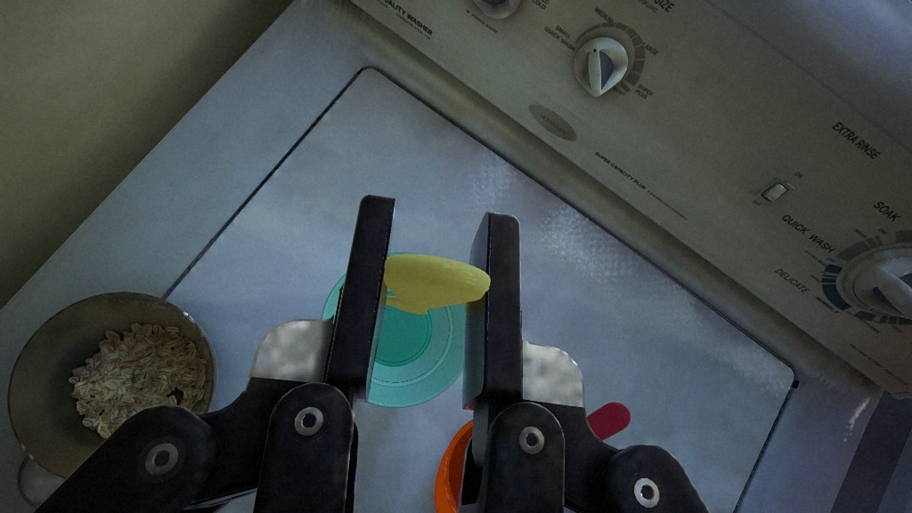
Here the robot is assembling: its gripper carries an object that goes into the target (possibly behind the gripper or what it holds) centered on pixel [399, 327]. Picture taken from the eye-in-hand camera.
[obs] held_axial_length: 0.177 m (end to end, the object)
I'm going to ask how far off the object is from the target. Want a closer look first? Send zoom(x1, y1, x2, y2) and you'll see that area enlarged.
zoom(300, 150, 610, 460)
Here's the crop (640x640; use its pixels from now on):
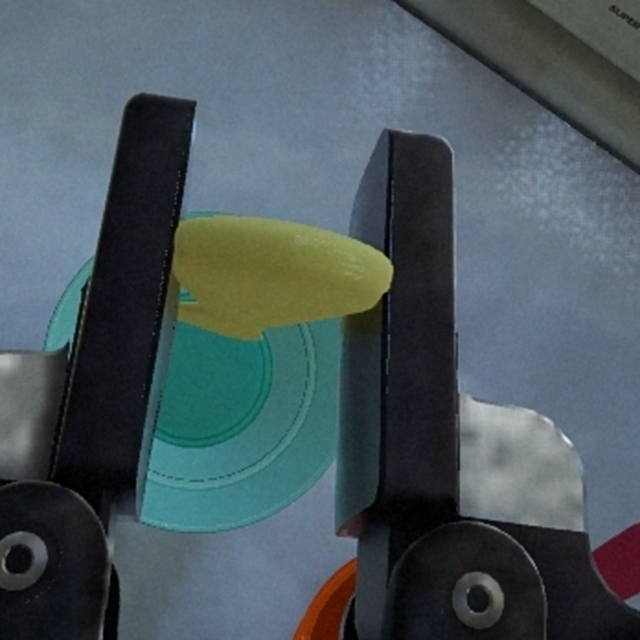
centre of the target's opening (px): [205, 368]
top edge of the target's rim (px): [208, 216]
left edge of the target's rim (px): [46, 368]
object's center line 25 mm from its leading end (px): [243, 333]
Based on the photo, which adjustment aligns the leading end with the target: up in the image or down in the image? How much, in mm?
8.1 mm down
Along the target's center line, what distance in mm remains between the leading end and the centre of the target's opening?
Hard to tell when looking along the axis: probably 0 to 21 mm. A side view would help.
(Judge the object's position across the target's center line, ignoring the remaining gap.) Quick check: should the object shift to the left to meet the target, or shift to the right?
It should shift to the left.
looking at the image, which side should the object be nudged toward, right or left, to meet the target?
left
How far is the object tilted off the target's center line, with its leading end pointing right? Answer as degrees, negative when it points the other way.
1
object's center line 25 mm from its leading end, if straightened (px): [245, 333]
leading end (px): [238, 337]
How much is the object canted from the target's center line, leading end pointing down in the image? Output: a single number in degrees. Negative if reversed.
0
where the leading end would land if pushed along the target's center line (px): [237, 338]
